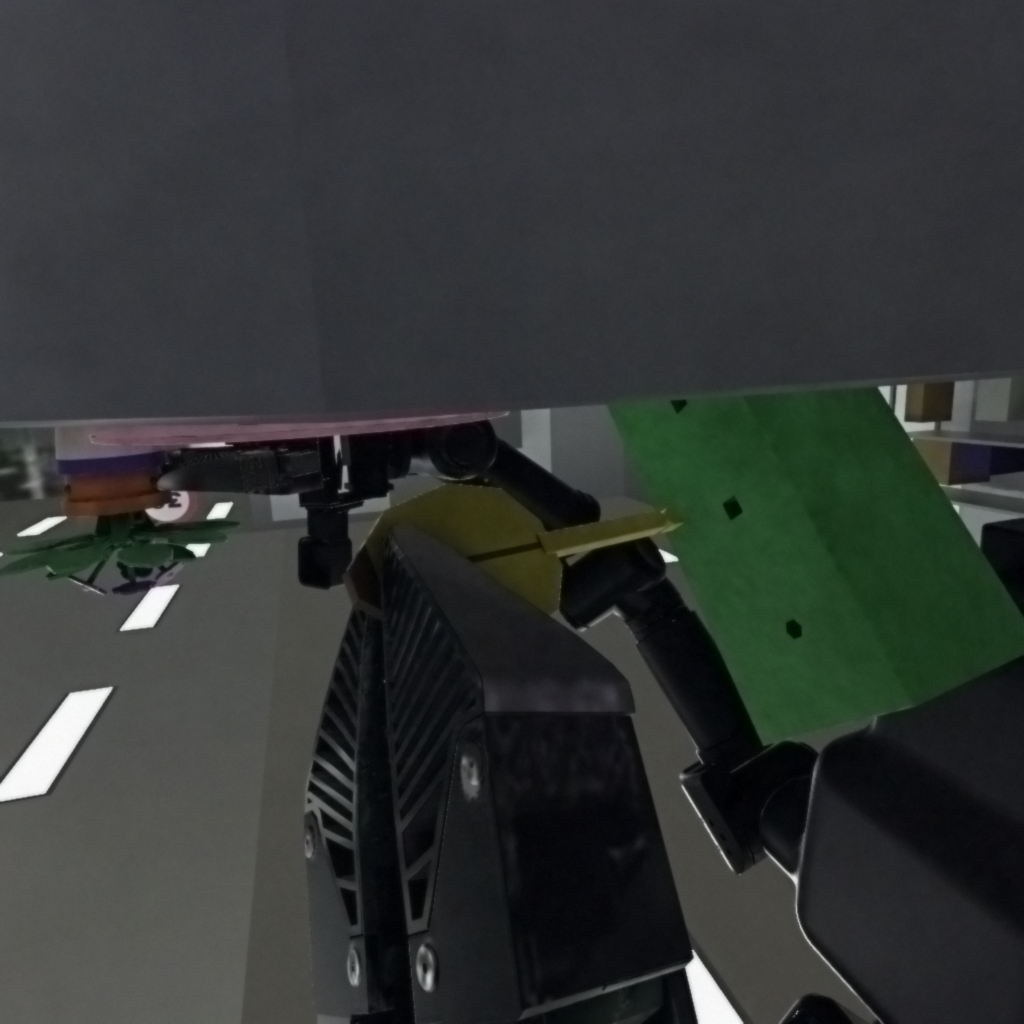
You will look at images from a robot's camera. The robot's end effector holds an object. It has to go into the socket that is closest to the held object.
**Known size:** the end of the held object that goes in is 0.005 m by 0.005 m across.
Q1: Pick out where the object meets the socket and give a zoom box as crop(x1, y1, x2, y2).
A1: crop(560, 400, 770, 610)
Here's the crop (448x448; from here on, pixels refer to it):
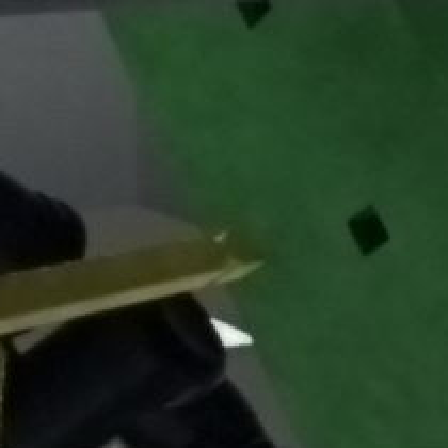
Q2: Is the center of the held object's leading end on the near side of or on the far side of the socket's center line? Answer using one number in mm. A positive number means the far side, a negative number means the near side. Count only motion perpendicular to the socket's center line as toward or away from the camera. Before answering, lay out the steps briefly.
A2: Leading end at (243, 253), socket at (367, 230)
Gap along the axis ≈ 22.3 mm
Pushed straight in, it lands at (366, 229)
Its miss has a component of 0.8 px to the far side
Scale that way ≈ 5.56 px/mm
Offset = 0.8 / 5.56 = 0.1 mm
=> 0.1
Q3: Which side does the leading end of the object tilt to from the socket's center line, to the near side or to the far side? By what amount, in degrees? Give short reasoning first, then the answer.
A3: Leading end at (243, 253)
30 mm back along its center line: (93, 285)
If it were straight, that would be at (54, 290)
The difference has a component of 34.1 px to the near side
At about 4.91 px/mm, that's 34.1 / 4.91 = 6.9 mm
Its rear end leans asin(6.9 / 30) = 13° that way, so its leading end points to the far side
=> 13° to the far side
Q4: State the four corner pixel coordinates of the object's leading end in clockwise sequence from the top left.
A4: (220, 245), (248, 227), (266, 260), (239, 279)
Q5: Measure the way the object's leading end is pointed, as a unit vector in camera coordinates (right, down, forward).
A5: [0.74, -0.12, 0.67]
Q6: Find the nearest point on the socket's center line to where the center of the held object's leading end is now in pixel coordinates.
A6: (244, 254)
